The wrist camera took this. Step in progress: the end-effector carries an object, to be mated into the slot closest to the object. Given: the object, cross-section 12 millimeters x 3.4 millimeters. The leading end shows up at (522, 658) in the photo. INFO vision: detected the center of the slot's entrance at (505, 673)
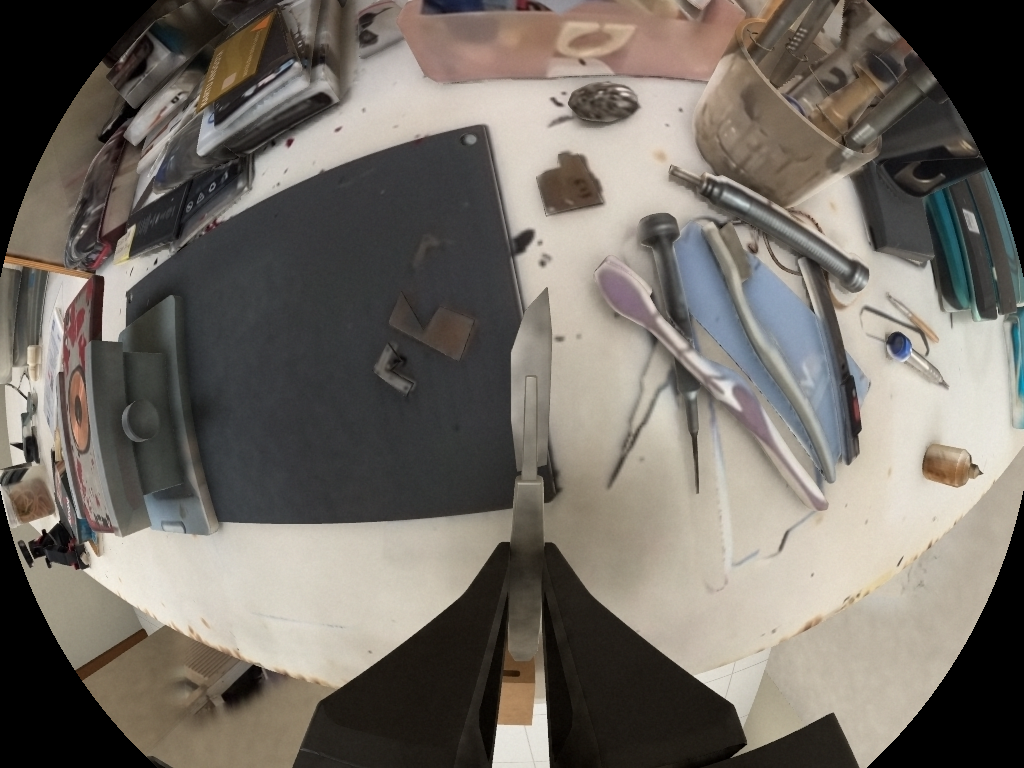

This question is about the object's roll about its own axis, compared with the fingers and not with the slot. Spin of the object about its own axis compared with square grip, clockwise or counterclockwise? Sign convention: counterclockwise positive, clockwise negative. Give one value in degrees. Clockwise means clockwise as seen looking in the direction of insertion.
+1
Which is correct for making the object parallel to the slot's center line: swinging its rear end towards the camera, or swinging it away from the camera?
Away
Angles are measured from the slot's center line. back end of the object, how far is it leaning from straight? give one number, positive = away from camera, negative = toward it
-19°
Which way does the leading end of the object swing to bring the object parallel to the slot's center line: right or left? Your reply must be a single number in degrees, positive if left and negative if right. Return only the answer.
+1
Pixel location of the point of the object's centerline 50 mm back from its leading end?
(524, 596)
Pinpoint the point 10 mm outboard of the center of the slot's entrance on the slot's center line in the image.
(505, 658)
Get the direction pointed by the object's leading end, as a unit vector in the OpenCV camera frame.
[0.00, 0.94, 0.35]
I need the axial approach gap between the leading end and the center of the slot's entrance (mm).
11 mm
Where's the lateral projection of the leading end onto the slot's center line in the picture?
(505, 657)
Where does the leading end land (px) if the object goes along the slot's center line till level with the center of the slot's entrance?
(521, 674)
